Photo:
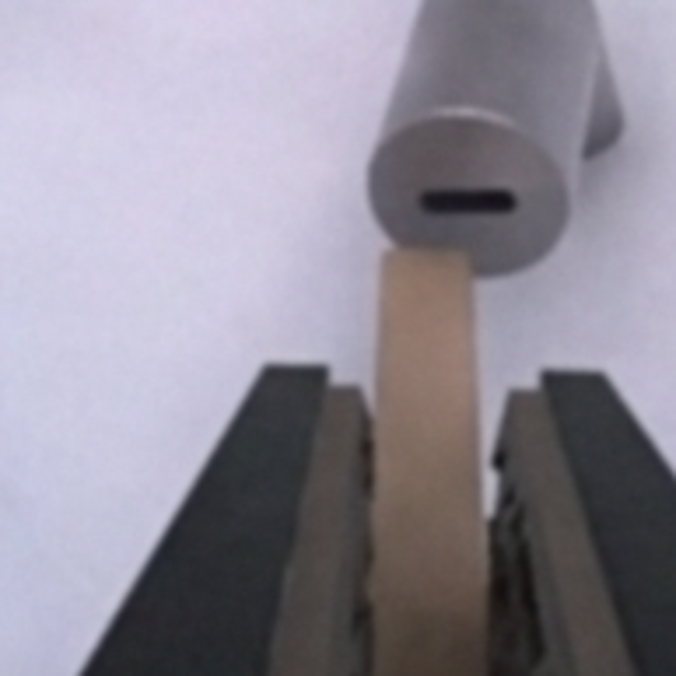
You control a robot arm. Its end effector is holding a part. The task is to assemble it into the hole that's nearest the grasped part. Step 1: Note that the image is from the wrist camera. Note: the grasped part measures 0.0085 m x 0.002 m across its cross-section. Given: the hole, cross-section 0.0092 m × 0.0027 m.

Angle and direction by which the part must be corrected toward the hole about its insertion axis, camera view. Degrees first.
12° counterclockwise

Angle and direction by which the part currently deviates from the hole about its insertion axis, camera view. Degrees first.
12° clockwise

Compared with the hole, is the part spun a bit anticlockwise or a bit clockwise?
clockwise

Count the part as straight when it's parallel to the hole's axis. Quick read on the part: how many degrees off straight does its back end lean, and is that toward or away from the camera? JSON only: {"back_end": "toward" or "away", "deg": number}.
{"back_end": "toward", "deg": 11}

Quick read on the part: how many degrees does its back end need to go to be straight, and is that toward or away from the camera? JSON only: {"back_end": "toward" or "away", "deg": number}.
{"back_end": "away", "deg": 11}

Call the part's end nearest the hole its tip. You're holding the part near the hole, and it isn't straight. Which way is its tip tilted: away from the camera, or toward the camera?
away

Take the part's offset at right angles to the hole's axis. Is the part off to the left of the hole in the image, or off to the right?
It's off to the left.

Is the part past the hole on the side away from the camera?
Yes

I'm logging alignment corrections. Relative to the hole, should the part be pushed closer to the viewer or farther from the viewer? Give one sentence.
It should be pushed closer to the viewer.

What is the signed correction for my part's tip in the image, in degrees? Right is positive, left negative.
8°
